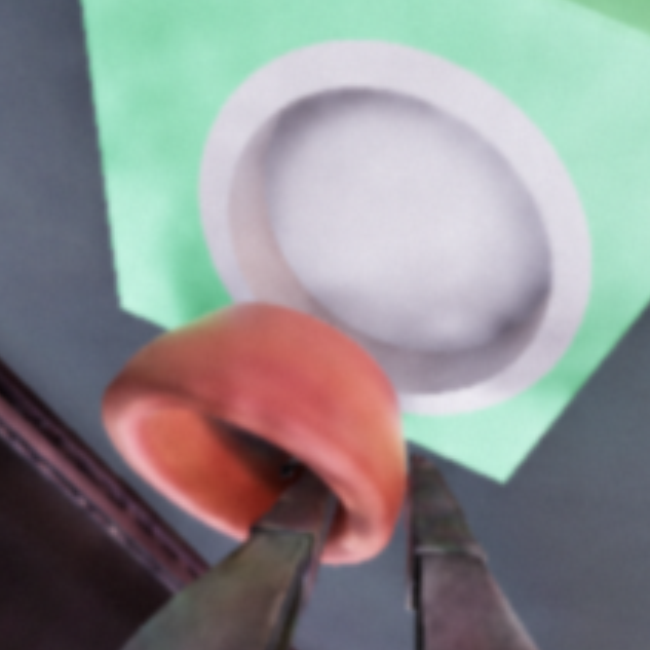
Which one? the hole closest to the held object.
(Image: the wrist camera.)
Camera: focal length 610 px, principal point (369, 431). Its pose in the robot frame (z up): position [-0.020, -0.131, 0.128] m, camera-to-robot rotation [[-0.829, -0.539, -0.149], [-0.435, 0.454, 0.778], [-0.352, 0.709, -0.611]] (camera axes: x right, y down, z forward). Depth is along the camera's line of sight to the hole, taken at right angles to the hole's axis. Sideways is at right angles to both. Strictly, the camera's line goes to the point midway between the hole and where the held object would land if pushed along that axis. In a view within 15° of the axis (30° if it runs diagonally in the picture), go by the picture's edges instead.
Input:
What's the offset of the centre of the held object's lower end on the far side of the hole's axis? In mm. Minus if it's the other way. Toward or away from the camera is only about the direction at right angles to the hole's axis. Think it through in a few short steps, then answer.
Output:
Leading end at (300, 383), hole at (379, 270)
Gap along the axis ≈ 10.0 mm
Pushed straight in, it lands at (317, 357)
Its miss has a component of 106.5 px further from the camera
Scale that way ≈ 3.05 px/mm
Offset = 106.5 / 3.05 = 34.9 mm
Answer: 34.9

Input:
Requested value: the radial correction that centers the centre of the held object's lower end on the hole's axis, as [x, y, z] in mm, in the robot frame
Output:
[-0.6, -34.9, 0.0]

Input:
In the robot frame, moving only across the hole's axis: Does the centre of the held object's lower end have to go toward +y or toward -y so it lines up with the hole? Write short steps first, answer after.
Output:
Move to the right ≈ 1.4 mm, along [-1.00, -0.02, 0.00]
Move further from the camera ≈ -34.9 mm, along [-0.02, 1.00, 0.00]
y: 1.4 × -0.02 + -34.9 × 1.0 = -34.9 mm
Answer: -y

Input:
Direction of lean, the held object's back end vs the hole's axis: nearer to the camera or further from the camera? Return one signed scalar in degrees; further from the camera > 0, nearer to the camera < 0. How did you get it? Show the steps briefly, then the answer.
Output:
If it were straight, the held object would be seen about 52° from end-on
It's seen about 57° from end-on
Its back end leans 57 - 52 = 5° further from the camera, so its leading end points nearer to the camera
Answer: 5

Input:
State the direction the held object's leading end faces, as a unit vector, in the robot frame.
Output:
[0.04, -0.09, -1.00]

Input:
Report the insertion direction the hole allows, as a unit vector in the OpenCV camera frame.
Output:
[0.35, -0.71, 0.61]

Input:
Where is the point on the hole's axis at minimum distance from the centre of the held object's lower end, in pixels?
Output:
(362, 296)
